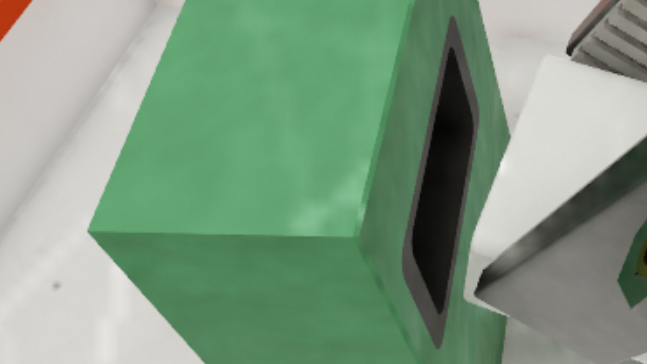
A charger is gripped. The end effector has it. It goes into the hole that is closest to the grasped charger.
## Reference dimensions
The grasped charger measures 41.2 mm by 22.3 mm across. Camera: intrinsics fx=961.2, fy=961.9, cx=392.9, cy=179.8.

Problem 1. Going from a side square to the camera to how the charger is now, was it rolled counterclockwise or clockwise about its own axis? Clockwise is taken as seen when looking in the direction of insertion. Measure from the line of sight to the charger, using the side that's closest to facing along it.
clockwise

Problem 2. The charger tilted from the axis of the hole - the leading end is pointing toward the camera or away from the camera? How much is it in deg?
toward, 6°

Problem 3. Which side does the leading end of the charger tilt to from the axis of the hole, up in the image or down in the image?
up

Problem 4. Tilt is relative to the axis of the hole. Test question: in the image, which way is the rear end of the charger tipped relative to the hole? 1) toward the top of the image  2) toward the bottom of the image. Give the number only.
2

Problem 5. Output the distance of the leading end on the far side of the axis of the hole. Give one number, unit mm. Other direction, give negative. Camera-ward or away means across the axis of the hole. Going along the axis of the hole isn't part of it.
5.0
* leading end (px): [503, 175]
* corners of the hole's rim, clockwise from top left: [451, 39], [474, 124], [441, 321], [409, 247]
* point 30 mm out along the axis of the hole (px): [629, 178]
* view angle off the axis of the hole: 76°
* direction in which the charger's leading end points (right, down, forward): [-0.93, -0.30, 0.19]
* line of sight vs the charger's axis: 85°
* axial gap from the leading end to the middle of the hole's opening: 8.7 mm
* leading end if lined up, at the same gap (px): [497, 178]
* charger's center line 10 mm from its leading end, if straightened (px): [562, 175]
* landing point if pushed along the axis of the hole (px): [453, 174]
